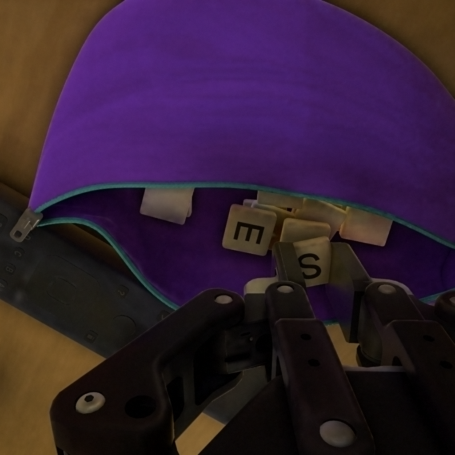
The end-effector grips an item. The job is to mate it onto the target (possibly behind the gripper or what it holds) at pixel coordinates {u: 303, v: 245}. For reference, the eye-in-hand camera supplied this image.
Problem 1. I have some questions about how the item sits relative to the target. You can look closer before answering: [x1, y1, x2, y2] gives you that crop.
[230, 180, 350, 300]
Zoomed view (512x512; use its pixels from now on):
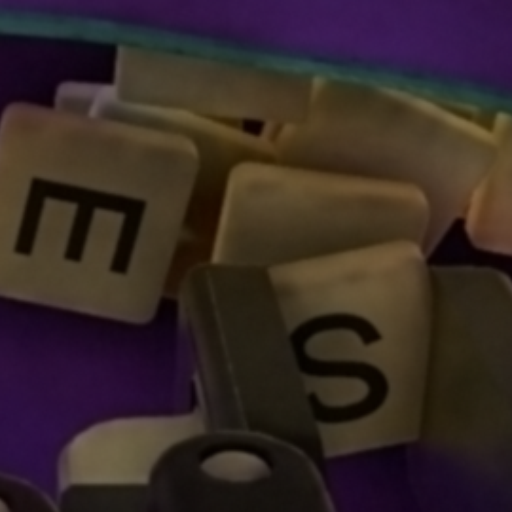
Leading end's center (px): (330, 344)
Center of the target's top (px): (315, 280)
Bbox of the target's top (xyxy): [199, 177, 435, 377]
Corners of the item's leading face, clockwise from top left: (211, 276), (417, 234), (445, 410), (248, 449)
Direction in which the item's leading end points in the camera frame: [0.01, -0.40, 0.91]
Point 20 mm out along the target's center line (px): (346, 388)
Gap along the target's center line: 6.8 mm
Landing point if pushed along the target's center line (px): (320, 309)
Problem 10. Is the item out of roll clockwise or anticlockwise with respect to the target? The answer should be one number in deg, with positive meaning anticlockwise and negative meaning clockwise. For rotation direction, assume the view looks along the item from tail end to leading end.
+21
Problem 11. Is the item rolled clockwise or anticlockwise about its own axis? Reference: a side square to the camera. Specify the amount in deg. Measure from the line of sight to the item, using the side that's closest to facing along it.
Clockwise, 7°
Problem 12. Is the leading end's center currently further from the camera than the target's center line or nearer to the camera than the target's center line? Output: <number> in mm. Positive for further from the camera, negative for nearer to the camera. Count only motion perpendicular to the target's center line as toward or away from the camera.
+3.2
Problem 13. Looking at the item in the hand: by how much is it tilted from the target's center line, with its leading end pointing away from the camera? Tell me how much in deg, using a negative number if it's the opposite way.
+1
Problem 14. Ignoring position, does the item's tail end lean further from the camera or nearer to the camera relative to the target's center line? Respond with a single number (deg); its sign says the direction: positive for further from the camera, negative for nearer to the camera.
-1
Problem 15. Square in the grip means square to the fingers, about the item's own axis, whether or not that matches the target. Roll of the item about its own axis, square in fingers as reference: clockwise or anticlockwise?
Anticlockwise
